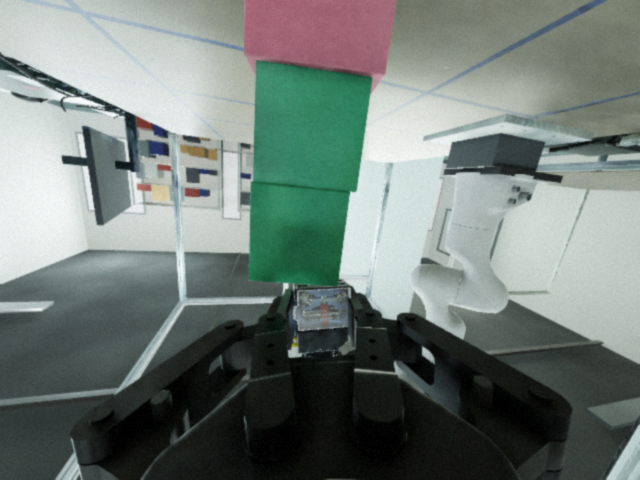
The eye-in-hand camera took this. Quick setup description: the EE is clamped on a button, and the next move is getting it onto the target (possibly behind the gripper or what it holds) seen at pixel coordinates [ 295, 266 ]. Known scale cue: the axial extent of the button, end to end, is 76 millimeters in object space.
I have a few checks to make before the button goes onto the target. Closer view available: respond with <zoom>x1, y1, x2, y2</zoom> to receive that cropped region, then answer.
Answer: <zoom>200, 180, 460, 440</zoom>
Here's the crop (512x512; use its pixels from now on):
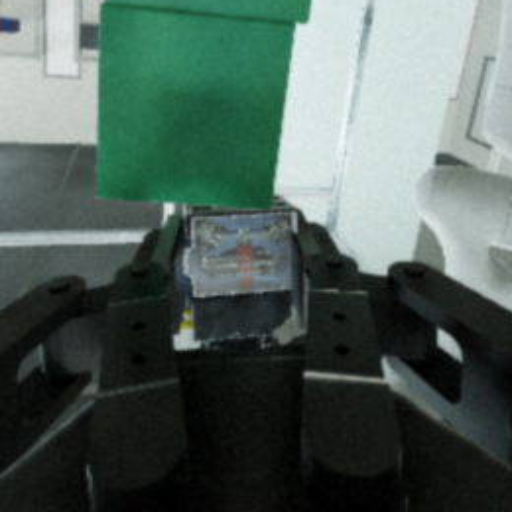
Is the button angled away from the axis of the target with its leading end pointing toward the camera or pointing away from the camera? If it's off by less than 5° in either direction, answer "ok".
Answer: Away
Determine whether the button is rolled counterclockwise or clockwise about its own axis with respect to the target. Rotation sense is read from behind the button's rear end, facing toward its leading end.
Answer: Clockwise
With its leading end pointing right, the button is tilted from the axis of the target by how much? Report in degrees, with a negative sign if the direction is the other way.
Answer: -7
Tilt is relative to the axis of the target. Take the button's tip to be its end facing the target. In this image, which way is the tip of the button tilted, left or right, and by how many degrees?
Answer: Left, 7 degrees
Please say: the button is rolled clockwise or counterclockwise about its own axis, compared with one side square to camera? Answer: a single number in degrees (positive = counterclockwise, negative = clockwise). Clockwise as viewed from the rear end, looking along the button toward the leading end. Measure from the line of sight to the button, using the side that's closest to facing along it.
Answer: -8
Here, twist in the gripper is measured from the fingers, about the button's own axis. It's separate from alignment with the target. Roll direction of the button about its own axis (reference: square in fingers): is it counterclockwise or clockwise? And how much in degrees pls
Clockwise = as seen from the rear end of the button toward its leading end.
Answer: Clockwise, 7°
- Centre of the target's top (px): (188,171)
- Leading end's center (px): (238,202)
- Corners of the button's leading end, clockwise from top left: (183,198), (280,193), (302,208), (185,215)
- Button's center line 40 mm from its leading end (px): (241,324)
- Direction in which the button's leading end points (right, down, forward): [-0.02, -1.00, -0.01]
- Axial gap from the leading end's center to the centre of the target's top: 9.2 mm
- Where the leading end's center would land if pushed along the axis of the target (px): (241,176)
